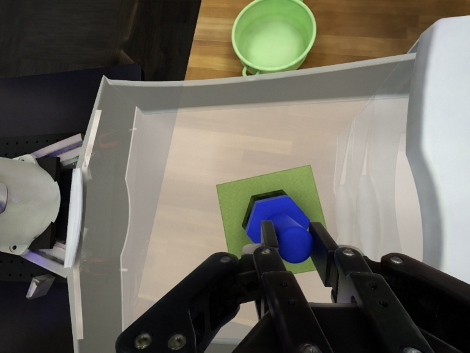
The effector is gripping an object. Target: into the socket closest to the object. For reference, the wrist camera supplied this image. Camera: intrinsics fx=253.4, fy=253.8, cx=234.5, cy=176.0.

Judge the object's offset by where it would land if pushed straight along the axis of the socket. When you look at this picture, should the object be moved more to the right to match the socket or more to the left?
left
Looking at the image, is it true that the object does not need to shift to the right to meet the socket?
Yes
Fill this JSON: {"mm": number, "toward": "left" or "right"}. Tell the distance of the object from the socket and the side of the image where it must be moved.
{"mm": 2, "toward": "left"}
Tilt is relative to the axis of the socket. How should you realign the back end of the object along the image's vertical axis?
Tilt it up
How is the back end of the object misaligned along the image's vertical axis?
Tilted down
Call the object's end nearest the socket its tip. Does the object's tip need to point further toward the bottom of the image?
Yes
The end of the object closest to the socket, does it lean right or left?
It leans left.
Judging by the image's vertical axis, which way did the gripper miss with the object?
Down
